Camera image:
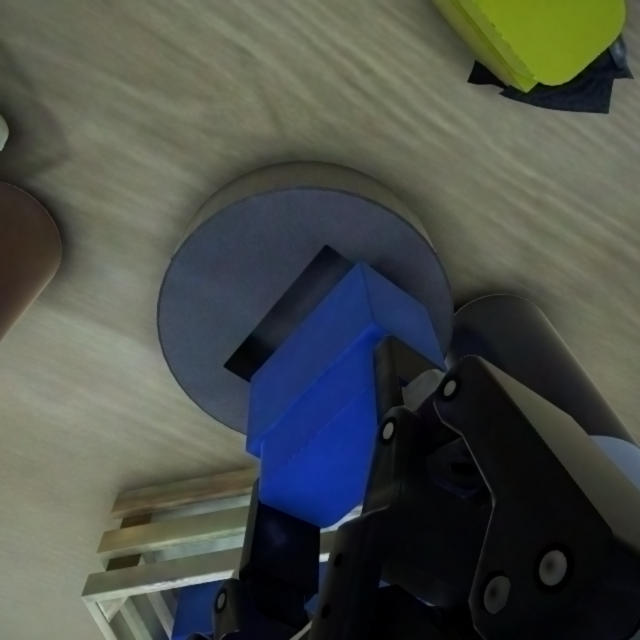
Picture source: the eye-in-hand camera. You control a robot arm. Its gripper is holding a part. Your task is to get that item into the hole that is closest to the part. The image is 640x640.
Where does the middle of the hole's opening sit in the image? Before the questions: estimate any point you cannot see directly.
(306, 331)
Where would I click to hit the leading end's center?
(335, 344)
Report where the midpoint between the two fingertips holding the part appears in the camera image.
(341, 418)
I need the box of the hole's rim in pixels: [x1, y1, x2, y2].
[222, 243, 395, 407]
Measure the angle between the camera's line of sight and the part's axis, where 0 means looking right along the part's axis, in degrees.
35°
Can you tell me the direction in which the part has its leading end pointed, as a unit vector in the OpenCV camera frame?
[-0.05, -0.54, 0.84]
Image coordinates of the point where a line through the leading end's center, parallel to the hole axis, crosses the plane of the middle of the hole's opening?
(334, 329)
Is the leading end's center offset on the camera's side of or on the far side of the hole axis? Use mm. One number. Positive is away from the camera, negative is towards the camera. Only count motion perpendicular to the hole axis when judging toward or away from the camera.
-0.3
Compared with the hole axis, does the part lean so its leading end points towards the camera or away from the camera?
Towards
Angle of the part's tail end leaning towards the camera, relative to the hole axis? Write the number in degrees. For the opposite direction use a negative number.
-4
